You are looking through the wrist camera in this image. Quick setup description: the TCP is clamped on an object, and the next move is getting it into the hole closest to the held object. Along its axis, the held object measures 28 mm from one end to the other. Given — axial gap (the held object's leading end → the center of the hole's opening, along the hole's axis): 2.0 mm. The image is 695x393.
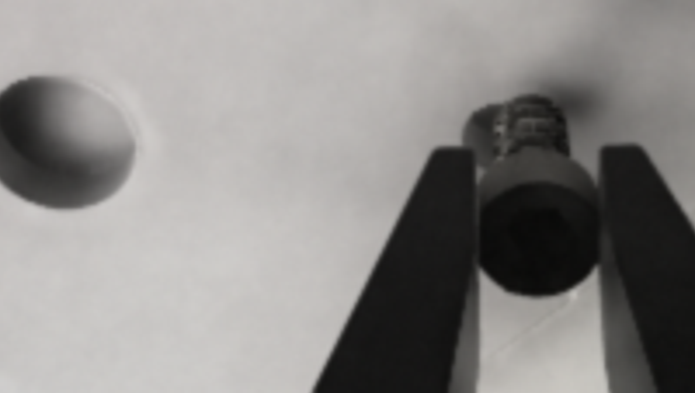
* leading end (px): [529, 126]
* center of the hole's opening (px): [502, 137]
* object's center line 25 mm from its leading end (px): [537, 225]
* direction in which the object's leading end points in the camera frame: [-0.02, -0.37, 0.93]
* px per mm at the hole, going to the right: 8.8
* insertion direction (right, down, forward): [-0.03, -0.47, 0.88]
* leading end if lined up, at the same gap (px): [503, 146]
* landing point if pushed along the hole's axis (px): [528, 117]
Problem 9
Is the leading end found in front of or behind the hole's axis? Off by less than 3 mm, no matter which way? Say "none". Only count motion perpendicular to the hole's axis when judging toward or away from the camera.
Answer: none
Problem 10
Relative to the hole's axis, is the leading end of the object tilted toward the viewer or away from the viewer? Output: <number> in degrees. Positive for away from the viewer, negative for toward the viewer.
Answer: 7
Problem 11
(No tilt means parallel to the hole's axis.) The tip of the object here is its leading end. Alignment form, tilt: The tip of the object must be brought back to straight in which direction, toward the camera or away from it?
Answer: The tip must be brought back 7° toward the camera.
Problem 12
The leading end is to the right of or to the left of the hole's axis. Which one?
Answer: right
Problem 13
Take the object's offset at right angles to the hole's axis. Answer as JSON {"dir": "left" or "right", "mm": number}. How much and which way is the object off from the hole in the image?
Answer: {"dir": "right", "mm": 3}
